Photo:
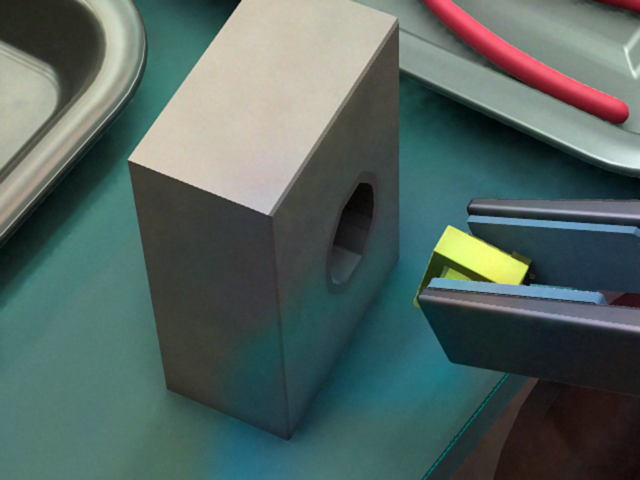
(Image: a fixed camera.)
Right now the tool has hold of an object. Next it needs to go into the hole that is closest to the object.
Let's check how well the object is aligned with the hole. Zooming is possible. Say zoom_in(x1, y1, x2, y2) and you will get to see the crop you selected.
zoom_in(280, 130, 520, 370)
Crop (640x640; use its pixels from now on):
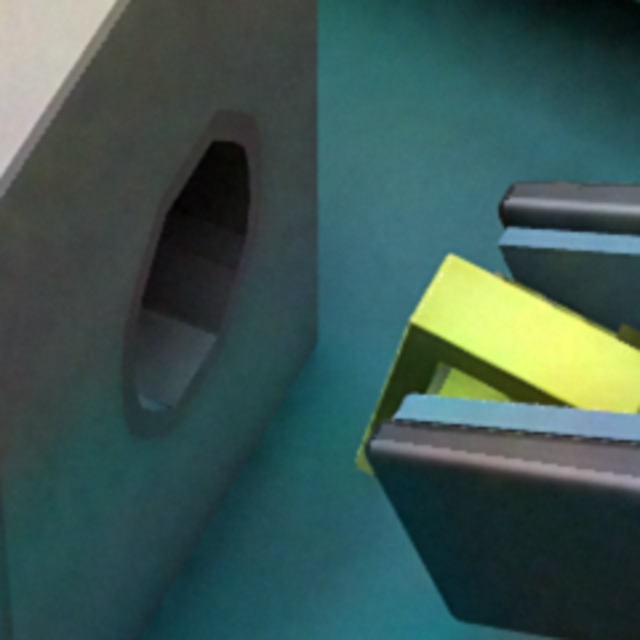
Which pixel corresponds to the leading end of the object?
x=399, y=360
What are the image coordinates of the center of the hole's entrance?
x=192, y=276
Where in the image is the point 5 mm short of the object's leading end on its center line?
x=451, y=387
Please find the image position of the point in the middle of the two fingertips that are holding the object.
x=488, y=401
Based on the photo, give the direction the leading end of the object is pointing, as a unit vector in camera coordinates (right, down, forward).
[-0.88, -0.46, 0.12]
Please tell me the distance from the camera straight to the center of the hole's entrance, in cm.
48.4 cm
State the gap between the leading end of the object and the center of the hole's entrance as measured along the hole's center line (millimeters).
22 mm
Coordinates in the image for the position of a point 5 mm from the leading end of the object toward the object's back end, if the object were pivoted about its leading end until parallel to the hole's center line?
x=452, y=381
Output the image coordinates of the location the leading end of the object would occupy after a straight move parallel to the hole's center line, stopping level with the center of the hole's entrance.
x=169, y=270
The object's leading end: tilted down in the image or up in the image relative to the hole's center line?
up
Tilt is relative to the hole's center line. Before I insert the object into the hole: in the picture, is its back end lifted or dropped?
Dropped
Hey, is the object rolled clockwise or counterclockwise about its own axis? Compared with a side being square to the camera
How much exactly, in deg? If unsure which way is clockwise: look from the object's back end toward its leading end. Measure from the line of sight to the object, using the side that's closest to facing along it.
clockwise, 32°
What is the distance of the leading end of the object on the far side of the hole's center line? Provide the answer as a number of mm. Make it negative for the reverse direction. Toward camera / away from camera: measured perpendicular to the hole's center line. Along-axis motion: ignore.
-8
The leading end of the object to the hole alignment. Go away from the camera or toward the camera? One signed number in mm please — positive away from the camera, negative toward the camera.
+8
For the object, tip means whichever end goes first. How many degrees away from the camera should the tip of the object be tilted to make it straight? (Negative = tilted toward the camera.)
10°
